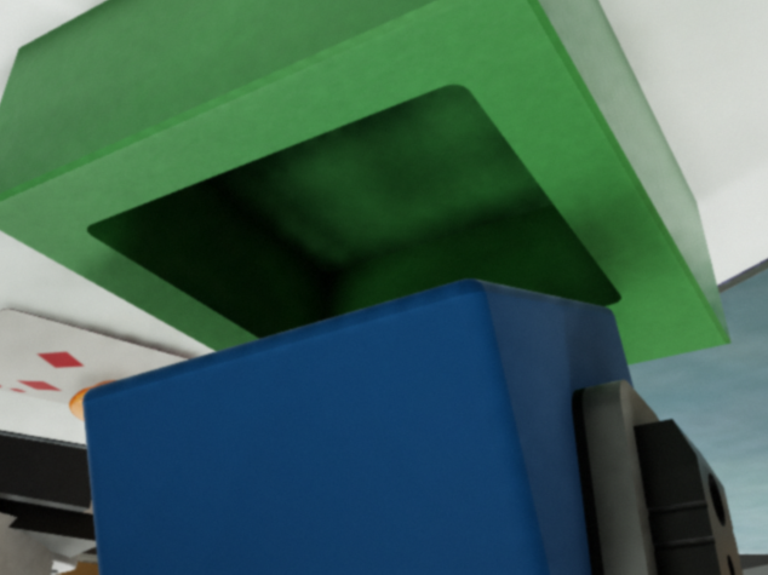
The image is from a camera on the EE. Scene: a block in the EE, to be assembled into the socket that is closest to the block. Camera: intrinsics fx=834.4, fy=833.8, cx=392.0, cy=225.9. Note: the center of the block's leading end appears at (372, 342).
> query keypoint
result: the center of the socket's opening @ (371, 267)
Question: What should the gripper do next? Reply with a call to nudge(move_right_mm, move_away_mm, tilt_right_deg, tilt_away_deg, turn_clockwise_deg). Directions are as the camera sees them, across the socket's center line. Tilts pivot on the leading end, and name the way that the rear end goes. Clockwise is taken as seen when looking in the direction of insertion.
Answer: nudge(-0.3, 1.3, -12, -18, 1)
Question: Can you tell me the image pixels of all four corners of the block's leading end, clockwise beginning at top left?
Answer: (75, 389), (473, 272), (613, 304), (319, 380)
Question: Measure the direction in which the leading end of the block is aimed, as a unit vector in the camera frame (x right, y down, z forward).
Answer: [-0.19, -0.95, 0.26]
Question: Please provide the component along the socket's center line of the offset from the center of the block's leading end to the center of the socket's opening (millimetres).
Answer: 14.7
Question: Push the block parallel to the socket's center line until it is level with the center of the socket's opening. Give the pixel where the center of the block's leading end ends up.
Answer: (373, 263)
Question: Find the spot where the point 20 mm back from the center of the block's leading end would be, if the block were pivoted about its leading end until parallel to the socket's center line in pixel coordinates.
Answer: (371, 468)
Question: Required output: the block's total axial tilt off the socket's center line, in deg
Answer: 21
